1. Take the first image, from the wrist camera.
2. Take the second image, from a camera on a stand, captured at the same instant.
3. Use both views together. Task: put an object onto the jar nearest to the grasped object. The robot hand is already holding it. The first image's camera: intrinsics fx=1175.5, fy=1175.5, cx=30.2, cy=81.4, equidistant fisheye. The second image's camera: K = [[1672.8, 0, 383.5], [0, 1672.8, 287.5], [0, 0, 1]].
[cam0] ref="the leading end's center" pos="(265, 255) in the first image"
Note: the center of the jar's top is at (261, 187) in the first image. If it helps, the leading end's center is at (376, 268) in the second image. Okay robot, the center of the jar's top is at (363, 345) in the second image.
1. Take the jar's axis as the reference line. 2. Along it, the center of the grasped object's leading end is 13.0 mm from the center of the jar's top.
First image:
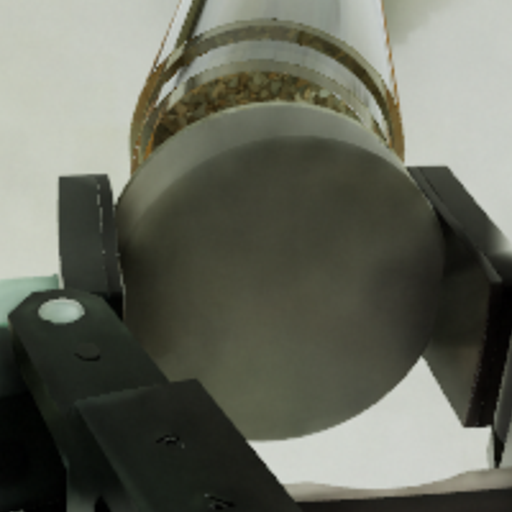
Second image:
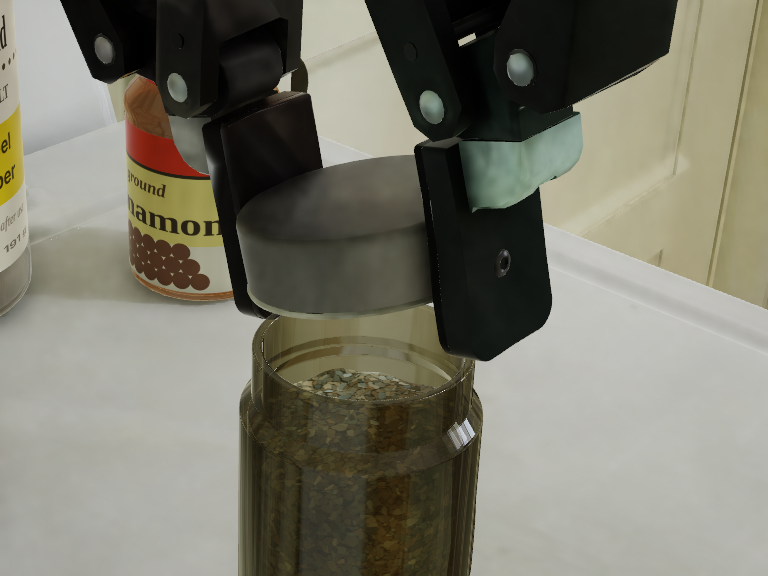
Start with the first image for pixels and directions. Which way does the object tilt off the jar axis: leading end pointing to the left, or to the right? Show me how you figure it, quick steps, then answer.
Leading end at (265, 255)
10 mm back along its center line: (279, 289)
If it were straight, that would be at (260, 291)
The difference has a component of 18.1 px to the right
At about 7.65 px/mm, that's 18.1 / 7.65 = 2.4 mm
Its rear end leans asin(2.4 / 10) = 14° that way, so its leading end points to the left
Answer: Left

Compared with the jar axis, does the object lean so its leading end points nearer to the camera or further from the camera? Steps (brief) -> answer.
Leading end at (265, 255)
10 mm back along its center line: (279, 289)
If it were straight, that would be at (260, 291)
The difference has a component of 3.5 px nearer to the camera
At about 6.66 px/mm, that's 3.5 / 6.66 = 0.5 mm
Its rear end leans asin(0.5 / 10) = 3° that way, so its leading end points further from the camera
Answer: Further

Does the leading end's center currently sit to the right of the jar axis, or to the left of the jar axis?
Right

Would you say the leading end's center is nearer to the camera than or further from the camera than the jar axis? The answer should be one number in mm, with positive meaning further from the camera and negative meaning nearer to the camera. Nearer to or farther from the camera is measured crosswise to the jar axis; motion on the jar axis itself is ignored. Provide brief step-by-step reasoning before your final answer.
The first image: leading end at (265, 255), jar at (261, 187)
The second image: leading end at (376, 268), jar at (363, 345)
Let g be the gap along the axis, d the offset away from the first image's camera, and s the offset to the right in the first image
s ≈ 1.8 mm
In the first image it looks 9.2 mm out along the axis: 0.42 g + 0.91 d - 0.01 s = 9.2
In the second image it looks 13.3 mm out along the axis: 0.86 g + 0.37 d + 0.35 s = 13.3
Solving: g = 12.9 mm, d = 4.2 mm
Answer: 4.2
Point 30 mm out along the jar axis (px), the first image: (247, 289)
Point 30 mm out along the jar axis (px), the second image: (371, 189)
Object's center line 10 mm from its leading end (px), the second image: (367, 214)
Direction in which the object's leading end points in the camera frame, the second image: [0.16, 0.92, 0.35]
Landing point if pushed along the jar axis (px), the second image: (373, 333)
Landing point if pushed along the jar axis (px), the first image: (270, 214)

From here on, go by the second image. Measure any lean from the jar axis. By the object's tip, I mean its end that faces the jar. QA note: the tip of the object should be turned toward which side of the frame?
Left

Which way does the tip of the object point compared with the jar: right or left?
Right

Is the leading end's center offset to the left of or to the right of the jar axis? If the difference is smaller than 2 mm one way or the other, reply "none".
none

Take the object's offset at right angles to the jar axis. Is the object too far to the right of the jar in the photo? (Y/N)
Y
